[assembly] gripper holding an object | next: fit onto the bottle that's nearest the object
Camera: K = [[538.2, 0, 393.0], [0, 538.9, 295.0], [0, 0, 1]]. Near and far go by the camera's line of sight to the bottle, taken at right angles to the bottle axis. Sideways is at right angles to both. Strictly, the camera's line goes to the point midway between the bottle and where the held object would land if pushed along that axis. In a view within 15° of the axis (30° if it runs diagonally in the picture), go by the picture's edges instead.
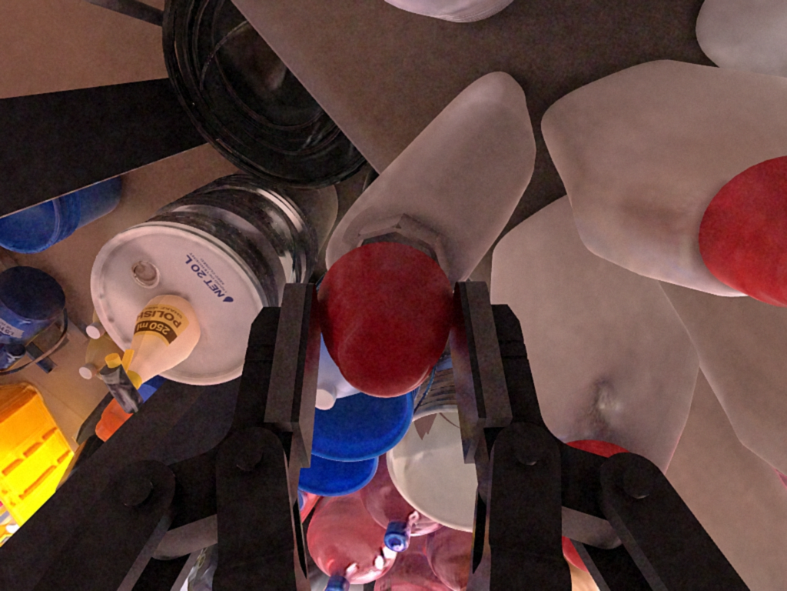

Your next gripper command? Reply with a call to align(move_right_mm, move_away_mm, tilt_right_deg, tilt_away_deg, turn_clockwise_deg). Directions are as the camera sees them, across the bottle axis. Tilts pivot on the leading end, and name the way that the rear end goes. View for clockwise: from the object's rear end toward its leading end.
align(-2.0, -4.4, -9, 9, 0)
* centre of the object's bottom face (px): [385, 307]
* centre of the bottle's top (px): [391, 277]
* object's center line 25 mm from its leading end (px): [385, 351]
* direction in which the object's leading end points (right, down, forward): [-0.01, -0.36, 0.93]
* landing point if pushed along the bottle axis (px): [391, 293]
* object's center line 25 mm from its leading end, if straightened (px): [361, 359]
